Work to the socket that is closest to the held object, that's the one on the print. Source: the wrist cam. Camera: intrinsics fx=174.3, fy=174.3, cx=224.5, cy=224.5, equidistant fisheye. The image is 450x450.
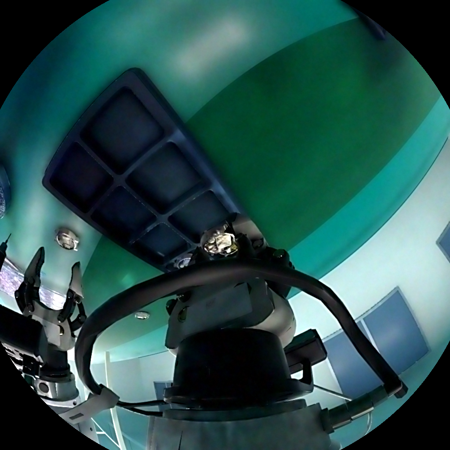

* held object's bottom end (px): [216, 236]
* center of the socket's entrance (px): [202, 219]
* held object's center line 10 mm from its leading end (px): [219, 244]
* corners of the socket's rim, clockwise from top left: [165, 218], [210, 188], [235, 221], [196, 244]
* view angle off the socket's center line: 41 deg
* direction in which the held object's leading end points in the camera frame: [-0.31, -0.74, 0.60]
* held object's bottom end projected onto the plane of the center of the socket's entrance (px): [210, 216]
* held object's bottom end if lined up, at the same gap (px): [207, 240]
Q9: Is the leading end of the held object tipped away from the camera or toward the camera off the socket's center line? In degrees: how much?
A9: 8 deg toward
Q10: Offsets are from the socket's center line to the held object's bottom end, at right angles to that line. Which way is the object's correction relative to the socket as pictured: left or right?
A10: Left
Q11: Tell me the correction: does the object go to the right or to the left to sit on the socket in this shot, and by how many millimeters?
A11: To the left, 10.7 millimeters
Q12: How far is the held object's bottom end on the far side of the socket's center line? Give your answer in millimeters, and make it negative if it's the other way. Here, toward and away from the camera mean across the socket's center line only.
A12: -1.0
